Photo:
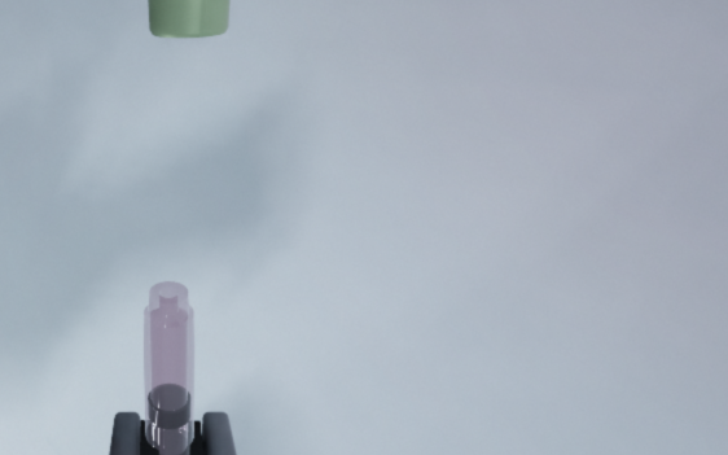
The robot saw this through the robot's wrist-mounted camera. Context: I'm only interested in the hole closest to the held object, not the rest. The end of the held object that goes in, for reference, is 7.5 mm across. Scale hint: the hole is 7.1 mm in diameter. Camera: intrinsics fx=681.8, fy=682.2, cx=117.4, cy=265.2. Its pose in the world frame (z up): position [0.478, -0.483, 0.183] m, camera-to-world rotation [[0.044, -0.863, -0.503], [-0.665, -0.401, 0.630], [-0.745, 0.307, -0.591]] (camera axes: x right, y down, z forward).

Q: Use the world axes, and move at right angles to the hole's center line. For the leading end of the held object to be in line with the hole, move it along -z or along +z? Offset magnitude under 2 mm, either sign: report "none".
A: +z
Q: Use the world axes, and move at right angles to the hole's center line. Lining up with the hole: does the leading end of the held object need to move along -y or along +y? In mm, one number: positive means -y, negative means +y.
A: +7
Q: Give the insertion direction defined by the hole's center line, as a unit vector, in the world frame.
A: [0.99, 0.12, 0.01]
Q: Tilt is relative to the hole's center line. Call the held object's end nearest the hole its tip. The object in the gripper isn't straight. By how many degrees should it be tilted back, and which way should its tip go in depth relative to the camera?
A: 6.5°, tip away from the camera
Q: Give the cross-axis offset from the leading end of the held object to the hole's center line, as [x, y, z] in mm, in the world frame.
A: [0.7, -6.5, 3.0]
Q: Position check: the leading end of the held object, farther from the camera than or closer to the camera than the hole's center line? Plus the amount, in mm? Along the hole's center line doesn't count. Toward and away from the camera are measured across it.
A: 7 mm farther
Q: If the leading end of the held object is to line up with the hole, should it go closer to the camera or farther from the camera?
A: closer
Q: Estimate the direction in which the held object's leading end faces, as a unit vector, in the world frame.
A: [1.00, 0.03, 0.09]
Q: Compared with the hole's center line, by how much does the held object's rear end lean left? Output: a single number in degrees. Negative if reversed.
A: +0.4
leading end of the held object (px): (168, 292)
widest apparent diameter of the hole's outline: 67 px
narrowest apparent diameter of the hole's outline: 9 px
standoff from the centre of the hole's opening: 35 mm
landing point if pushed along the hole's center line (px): (165, 26)
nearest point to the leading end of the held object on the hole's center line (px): (188, 316)
